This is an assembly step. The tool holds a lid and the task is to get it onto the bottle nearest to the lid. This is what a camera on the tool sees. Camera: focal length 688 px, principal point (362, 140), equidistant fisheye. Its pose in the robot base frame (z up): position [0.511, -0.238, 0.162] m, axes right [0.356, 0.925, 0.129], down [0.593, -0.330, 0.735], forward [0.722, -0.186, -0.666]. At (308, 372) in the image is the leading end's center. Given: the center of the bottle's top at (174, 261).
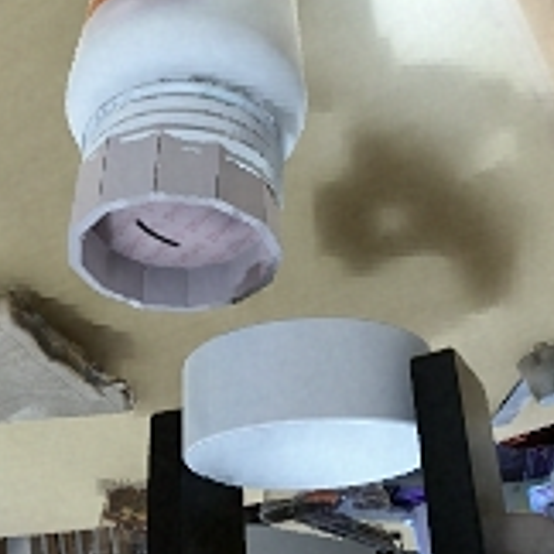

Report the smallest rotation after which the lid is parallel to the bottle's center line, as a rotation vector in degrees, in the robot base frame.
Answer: [-2, 0, 0]

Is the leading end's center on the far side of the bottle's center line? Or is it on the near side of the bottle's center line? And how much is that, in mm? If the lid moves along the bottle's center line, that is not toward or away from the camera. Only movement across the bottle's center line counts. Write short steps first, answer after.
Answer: Leading end at (308, 372), bottle at (174, 261)
Gap along the axis ≈ 16.9 mm
Pushed straight on, it lands at (300, 291)
Its miss has a component of 32.3 px to the far side
Scale that way ≈ 2.85 px/mm
Offset = 32.3 / 2.85 = 11.3 mm
Answer: 11.3 mm to the far side

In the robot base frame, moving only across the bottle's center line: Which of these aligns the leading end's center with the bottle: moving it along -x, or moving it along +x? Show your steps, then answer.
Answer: Move right ≈ -23.0 mm, along [0.48, 0.88, 0.00]
Move to the far side ≈ -11.3 mm, along [0.88, -0.48, 0.00]
x: -23.0 × 0.48 + -11.3 × 0.88 = -21.0 mm
Answer: -x

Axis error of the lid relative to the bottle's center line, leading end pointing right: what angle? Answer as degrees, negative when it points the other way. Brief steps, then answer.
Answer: Leading end at (308, 372)
10 mm back along its center line: (312, 424)
If it were straight, that would be at (314, 424)
The difference has a component of 1.3 px left
At about 5.84 px/mm, that's 1.3 / 5.84 = 0.2 mm
Its tail end leans asin(0.2 / 10) = 1° that way, so its leading end points right
Answer: 1

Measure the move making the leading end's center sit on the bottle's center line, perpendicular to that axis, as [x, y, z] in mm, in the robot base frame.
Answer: [-20.9, -14.8, 0.0]
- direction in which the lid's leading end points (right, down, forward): [-0.10, -0.74, 0.66]
